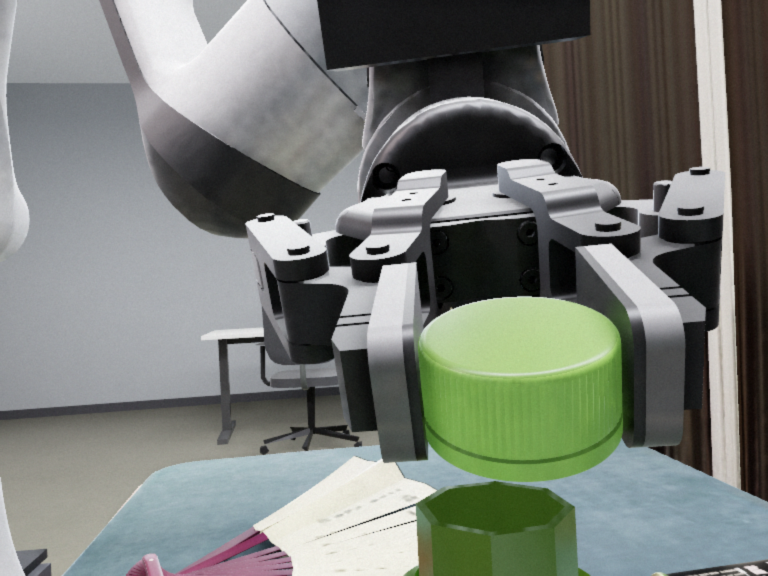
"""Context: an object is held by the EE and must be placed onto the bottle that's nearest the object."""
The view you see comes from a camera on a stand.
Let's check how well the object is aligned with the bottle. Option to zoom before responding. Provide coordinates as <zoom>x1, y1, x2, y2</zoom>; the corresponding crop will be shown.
<zoom>390, 216, 750, 576</zoom>
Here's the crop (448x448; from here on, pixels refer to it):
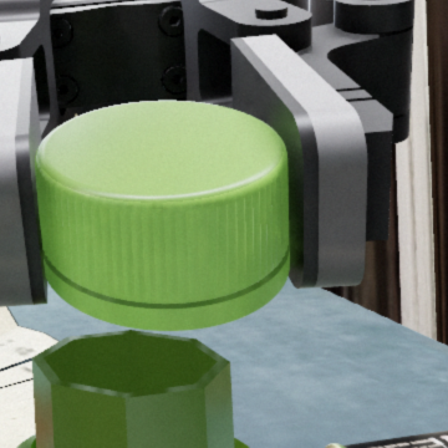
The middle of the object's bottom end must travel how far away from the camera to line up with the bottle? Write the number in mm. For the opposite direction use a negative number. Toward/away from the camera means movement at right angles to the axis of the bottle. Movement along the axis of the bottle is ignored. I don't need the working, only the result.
0.4
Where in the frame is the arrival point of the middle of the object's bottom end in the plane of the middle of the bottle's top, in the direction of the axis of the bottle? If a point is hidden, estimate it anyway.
(167, 361)
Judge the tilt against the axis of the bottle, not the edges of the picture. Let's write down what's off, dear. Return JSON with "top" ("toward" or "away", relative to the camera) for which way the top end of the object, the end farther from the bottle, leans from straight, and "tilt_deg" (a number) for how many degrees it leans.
{"top": "toward", "tilt_deg": 20.3}
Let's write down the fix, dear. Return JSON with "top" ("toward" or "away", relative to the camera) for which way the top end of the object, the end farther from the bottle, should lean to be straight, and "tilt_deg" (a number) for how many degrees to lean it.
{"top": "away", "tilt_deg": 20.3}
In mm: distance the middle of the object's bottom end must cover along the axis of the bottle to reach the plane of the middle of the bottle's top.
13.3 mm
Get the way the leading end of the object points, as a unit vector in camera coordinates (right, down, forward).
[0.12, 0.94, 0.33]
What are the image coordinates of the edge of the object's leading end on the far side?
(156, 198)
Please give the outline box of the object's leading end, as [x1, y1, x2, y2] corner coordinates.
[43, 198, 289, 332]
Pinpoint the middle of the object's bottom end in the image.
(161, 256)
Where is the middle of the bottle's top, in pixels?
(128, 359)
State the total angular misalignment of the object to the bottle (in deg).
20.3
